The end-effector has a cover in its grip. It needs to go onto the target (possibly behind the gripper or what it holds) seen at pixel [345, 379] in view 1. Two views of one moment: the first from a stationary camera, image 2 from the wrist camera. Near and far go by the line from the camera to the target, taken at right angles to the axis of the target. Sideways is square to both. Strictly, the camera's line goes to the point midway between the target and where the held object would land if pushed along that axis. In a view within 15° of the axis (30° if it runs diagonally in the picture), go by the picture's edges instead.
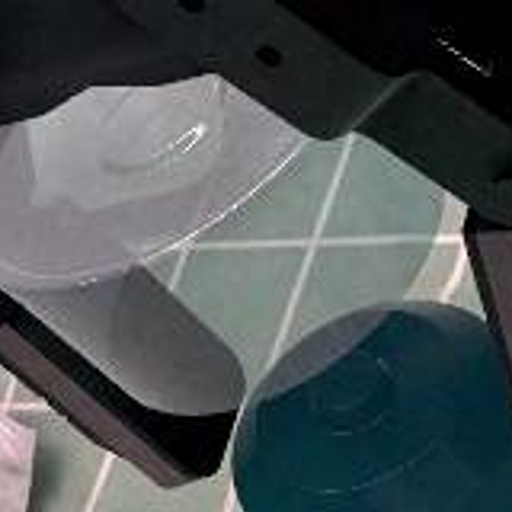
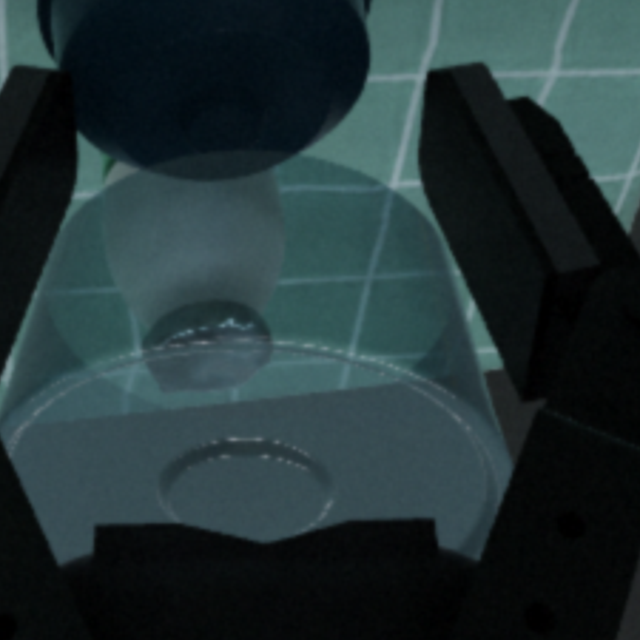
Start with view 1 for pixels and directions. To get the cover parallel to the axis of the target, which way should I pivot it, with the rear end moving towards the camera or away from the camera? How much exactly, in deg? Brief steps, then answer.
If it were straight, the cover would be seen about 47° from end-on
It's seen about 56° from end-on
Its rear end leans 56 - 47 = 9° away from the camera, so its leading end points towards the camera
Answer: 9 deg towards
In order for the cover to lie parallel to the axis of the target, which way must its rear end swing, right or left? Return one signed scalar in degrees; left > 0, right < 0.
-4
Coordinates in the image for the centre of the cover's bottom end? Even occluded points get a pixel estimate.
(270, 260)
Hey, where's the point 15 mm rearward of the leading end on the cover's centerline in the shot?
(206, 175)
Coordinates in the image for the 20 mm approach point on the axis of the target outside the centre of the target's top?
(285, 286)
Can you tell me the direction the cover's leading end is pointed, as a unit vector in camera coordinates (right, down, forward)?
[0.46, 0.58, 0.68]
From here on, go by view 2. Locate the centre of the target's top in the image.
(225, 134)
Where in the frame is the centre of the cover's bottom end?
(249, 295)
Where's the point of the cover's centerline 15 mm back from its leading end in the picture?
(247, 409)
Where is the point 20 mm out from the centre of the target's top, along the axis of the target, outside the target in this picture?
(244, 262)
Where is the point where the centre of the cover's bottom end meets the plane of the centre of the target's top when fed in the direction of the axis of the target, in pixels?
(225, 132)
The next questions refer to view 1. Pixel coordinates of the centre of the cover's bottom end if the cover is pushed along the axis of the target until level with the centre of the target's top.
(345, 377)
